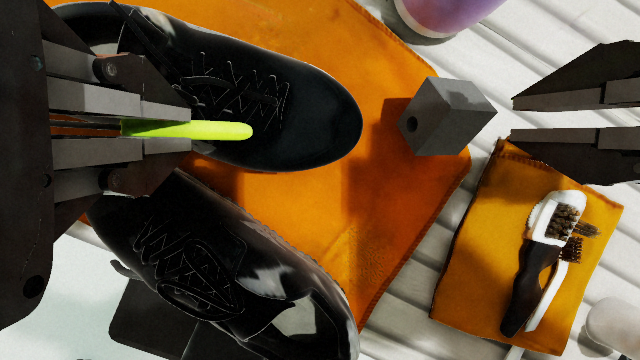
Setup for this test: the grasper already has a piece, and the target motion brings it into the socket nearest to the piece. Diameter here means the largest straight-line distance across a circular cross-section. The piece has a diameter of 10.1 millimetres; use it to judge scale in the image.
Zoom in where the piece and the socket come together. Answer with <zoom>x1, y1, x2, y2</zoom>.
<zoom>150, 0, 490, 340</zoom>
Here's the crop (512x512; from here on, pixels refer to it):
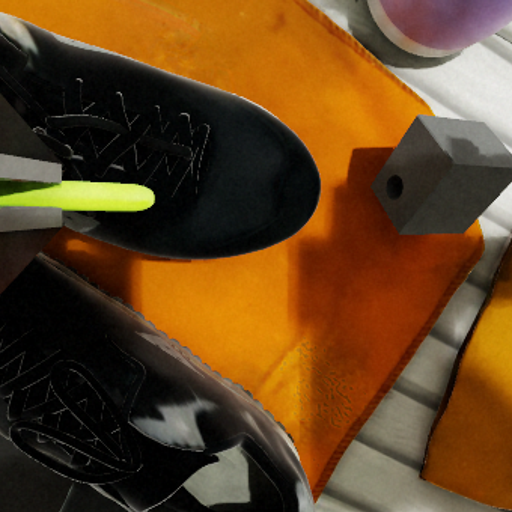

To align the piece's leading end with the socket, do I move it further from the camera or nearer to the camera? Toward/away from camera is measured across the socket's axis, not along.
Further

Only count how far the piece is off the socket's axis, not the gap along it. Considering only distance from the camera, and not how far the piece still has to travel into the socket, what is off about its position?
It is too close to the camera

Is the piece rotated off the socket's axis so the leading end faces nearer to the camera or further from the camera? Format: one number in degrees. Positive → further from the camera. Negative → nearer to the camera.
+15
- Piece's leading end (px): (151, 198)
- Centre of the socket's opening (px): (394, 187)
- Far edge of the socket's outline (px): (385, 187)
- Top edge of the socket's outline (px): (395, 174)
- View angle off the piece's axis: 62°
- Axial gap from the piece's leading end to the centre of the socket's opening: 124.3 mm
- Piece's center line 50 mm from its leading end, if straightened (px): (3, 195)
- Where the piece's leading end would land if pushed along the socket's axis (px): (403, 203)
